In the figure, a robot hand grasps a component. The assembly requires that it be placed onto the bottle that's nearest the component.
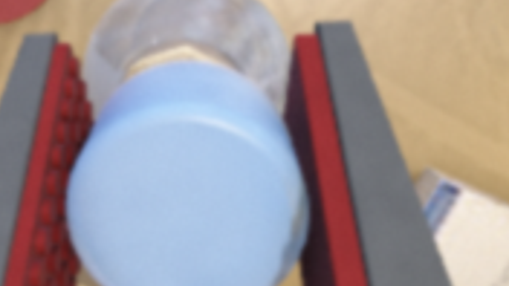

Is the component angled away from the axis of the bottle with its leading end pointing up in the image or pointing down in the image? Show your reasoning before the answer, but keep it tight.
Leading end at (189, 154)
20 mm back along its center line: (184, 214)
If it were straight, that would be at (186, 195)
The difference has a component of 19.7 px down in the image
At about 7.45 px/mm, that's 19.7 / 7.45 = 2.6 mm
Its rear end leans asin(2.6 / 20) = 7° that way, so its leading end points up in the image
Answer: Up
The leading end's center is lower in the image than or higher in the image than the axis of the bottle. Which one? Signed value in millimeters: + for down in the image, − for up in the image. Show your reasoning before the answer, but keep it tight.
Leading end at (189, 154), bottle at (177, 124)
Gap along the axis ≈ 13.3 mm
Pushed straight on, it lands at (190, 135)
Its miss has a component of 11.3 px down in the image
Scale that way ≈ 5.27 px/mm
Offset = 11.3 / 5.27 = 2.1 mm
Answer: 2.1
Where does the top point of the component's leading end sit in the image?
(190, 58)
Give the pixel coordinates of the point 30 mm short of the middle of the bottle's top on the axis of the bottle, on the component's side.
(168, 170)
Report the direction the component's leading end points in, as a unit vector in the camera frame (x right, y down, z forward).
[0.10, -0.29, 0.95]
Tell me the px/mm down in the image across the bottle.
5.3
